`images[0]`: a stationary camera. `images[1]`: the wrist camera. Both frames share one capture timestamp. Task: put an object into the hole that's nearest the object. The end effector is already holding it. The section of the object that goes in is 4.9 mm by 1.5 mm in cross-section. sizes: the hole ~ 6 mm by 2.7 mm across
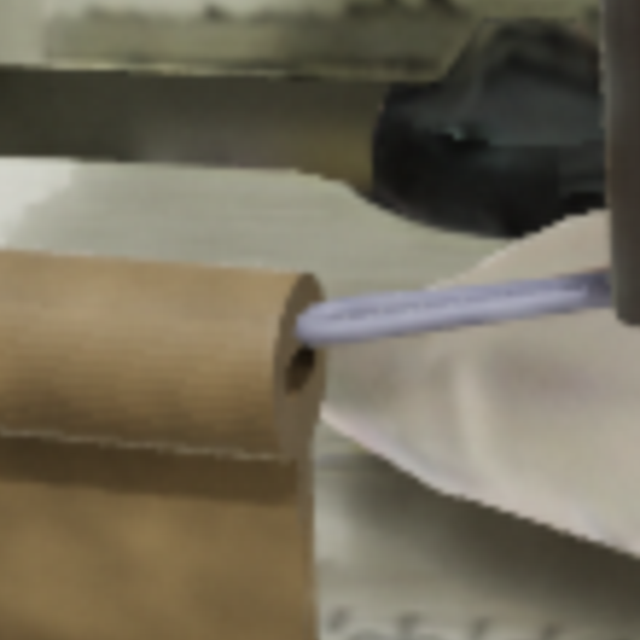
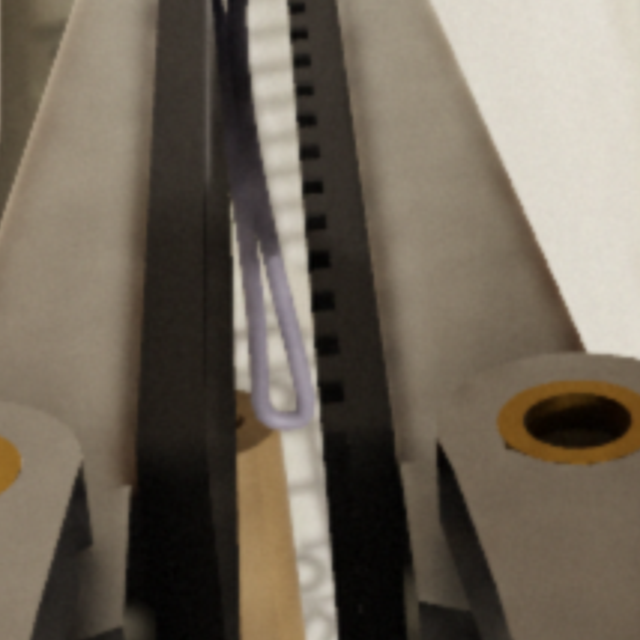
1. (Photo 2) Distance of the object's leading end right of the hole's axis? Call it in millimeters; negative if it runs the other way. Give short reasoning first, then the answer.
Leading end at [288, 428], hole at [205, 424]
Gap along the axis ≈ 2.1 mm
Pushed straight in, it lands at [291, 452]
Its miss has a component of 80.9 px right
Scale that way ≈ 12.87 px/mm
Offset = 80.9 / 12.87 = 6.3 mm
So: 6.3
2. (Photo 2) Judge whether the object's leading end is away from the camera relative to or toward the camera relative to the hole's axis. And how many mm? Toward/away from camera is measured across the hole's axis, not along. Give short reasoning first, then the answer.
Photo 2: leading end at [288, 428], hole at [205, 424]
Photo 1: leading end at [297, 325], hole at [301, 366]
Let g be the gap along the axis, d the offset away from photo 2's camera, and s the offset to the right in photo 2
s ≈ 6.3 mm
In photo 2 it looks -1.2 mm out along the axis: 0.87 g + 0.49 d - 0.01 s = -1.2
In photo 1 it looks -2.3 mm across the axis (down is positive): 0.88 d + 0.48 s = -2.3
Solving: g = 2.1 mm, d = -6.0 mm
So: 6.0 mm toward
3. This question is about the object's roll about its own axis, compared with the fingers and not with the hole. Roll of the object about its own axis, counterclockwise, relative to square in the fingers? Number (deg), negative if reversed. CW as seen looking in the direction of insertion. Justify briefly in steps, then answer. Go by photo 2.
Across its leading end, its midline runs from [259, 432] to [317, 425]
Square in the fingers, that would run from [259, 431] to [317, 425]
So it's rolled about 1° counterclockwise
So: 1
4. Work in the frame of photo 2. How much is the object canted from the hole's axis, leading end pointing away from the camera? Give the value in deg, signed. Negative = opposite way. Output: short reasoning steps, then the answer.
If it were straight, the object would be seen about 60° from end-on
It's seen about 49° from end-on
Its back end leans 60 - 49 = 11° toward the camera, so its leading end points away from the camera
So: 11
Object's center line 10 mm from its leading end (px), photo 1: [462, 307]
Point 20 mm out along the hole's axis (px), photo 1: [623, 395]
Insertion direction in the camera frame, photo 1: [-0.97, -0.10, 0.22]
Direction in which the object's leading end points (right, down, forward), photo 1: [-0.95, 0.08, 0.30]
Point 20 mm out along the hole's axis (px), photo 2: [174, 194]
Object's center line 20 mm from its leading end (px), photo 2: [259, 217]
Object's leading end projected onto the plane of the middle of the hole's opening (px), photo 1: [262, 322]
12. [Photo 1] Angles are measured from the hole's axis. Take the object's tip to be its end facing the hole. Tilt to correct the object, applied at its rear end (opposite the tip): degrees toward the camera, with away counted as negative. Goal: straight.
-4°
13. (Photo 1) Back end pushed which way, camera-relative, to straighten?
Away from the camera.
